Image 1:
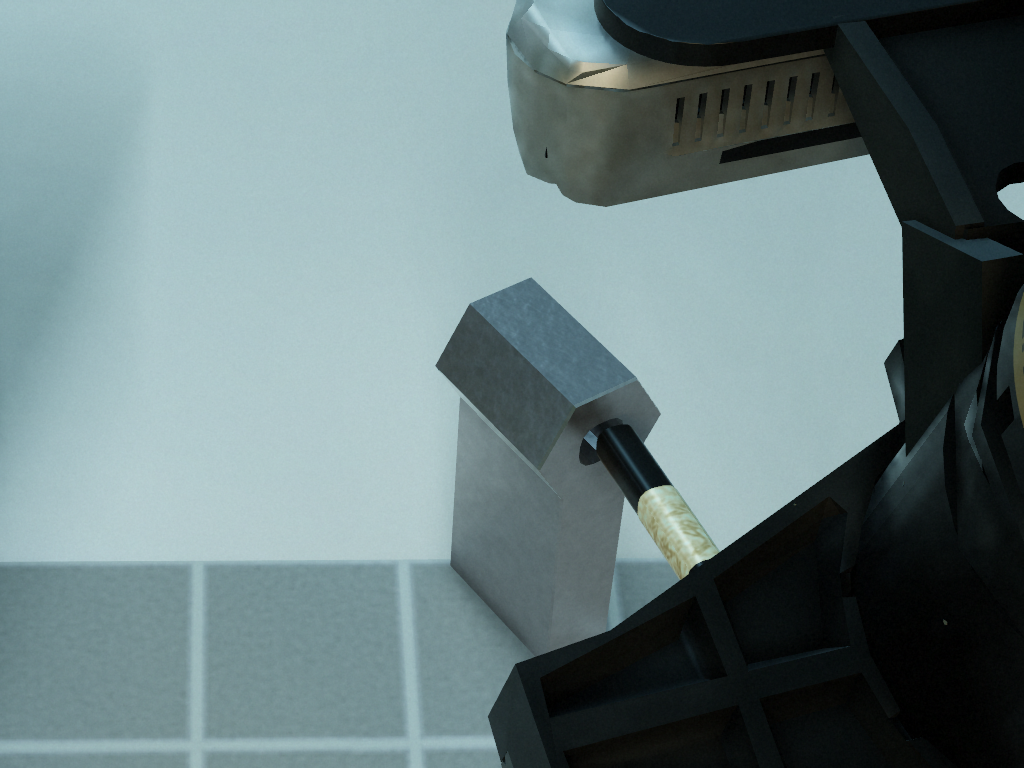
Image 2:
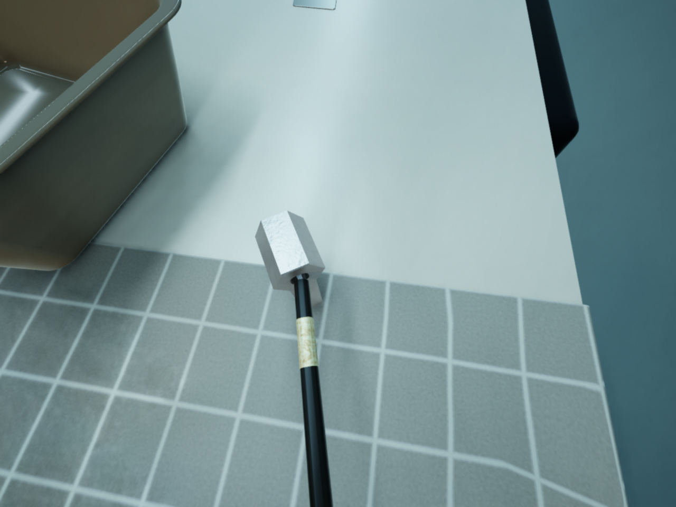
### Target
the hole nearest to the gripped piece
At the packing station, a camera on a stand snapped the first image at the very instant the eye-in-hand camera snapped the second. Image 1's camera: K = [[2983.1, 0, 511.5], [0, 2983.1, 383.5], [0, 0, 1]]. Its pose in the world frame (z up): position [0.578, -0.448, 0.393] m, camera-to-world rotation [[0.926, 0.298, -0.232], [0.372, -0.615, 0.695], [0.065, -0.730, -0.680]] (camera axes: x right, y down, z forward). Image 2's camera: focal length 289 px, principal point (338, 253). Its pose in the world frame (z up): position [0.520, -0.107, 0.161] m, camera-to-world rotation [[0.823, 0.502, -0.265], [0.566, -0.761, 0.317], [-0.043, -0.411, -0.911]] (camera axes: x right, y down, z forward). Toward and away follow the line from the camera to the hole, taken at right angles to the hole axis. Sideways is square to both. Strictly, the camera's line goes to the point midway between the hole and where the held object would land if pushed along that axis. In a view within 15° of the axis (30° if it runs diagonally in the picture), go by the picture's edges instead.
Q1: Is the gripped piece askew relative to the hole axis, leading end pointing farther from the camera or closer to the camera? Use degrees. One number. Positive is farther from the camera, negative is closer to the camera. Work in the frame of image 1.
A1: +14

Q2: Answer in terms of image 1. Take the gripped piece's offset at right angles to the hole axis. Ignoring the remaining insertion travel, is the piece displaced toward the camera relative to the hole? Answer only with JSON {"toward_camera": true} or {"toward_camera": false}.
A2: {"toward_camera": true}

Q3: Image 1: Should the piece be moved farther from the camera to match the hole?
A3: Yes

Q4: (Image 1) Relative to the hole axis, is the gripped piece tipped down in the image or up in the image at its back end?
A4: down

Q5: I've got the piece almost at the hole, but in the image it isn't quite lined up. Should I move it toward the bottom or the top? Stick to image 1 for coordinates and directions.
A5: bottom

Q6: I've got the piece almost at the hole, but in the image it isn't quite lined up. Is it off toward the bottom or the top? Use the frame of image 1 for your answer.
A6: top
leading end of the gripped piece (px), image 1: (613, 439)
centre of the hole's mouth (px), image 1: (601, 441)
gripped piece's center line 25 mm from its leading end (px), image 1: (671, 524)
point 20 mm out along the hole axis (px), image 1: (670, 510)
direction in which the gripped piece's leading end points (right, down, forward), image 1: [-0.37, -0.56, 0.74]
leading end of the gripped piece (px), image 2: (301, 281)
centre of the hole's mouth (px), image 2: (299, 278)
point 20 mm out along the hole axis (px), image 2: (314, 316)
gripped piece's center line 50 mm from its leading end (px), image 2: (311, 396)
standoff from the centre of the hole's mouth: 2.9 mm
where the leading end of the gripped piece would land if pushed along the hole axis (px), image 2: (299, 276)
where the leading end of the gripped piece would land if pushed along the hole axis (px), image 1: (603, 429)
